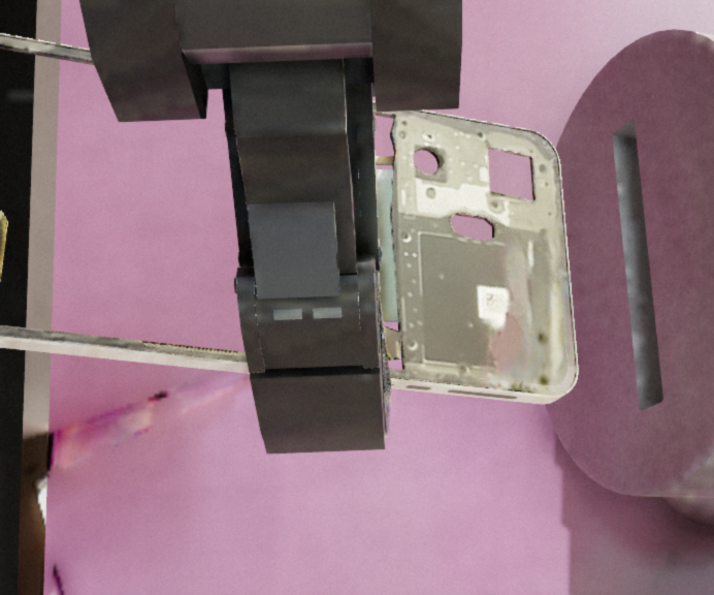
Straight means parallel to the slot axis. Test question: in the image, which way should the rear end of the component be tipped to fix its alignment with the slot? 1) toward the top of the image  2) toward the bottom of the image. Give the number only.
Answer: 2

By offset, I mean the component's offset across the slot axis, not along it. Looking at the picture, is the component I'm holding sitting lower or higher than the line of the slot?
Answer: lower

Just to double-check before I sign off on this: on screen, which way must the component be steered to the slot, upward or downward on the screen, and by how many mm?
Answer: Upward, 3.3 mm

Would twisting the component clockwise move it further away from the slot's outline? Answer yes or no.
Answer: No

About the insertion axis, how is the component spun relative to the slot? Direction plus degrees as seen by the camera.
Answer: CCW 4°

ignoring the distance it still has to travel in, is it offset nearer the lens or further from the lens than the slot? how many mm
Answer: nearer the lens, 8.6 mm
